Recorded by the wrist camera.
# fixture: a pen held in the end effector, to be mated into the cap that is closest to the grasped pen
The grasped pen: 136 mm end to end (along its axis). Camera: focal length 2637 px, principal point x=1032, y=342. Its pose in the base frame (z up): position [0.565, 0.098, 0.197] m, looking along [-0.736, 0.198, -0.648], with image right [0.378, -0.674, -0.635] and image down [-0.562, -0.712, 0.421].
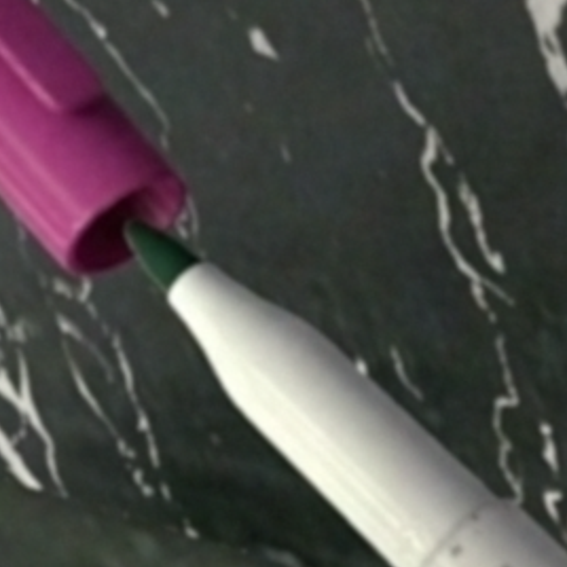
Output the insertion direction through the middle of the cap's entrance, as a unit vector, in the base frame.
[0.00, 1.00, 0.01]
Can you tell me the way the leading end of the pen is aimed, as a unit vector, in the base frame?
[-0.03, 1.00, 0.07]
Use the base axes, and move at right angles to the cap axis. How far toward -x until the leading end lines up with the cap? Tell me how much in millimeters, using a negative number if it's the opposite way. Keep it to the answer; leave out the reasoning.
1.0
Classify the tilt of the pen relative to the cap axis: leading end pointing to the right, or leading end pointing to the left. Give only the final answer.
left
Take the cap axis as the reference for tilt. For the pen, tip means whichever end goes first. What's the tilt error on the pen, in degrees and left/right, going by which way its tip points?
4° left
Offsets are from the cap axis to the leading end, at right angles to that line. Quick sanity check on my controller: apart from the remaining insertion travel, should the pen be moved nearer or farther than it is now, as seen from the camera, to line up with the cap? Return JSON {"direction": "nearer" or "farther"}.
{"direction": "farther"}
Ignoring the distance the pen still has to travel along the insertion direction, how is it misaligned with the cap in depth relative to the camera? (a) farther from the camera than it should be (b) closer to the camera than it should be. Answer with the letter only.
b
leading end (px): x=128, y=222
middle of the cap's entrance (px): x=127, y=227
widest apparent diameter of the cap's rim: 126 px
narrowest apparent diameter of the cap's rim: 54 px
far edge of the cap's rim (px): x=145, y=247
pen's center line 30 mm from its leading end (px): x=404, y=491
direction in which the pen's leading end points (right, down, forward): [-0.73, -0.66, 0.17]
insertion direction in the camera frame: [-0.68, -0.71, 0.19]
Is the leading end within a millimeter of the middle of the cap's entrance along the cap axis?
yes
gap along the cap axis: 0.2 mm
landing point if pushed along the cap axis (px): x=126, y=220
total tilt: 4°
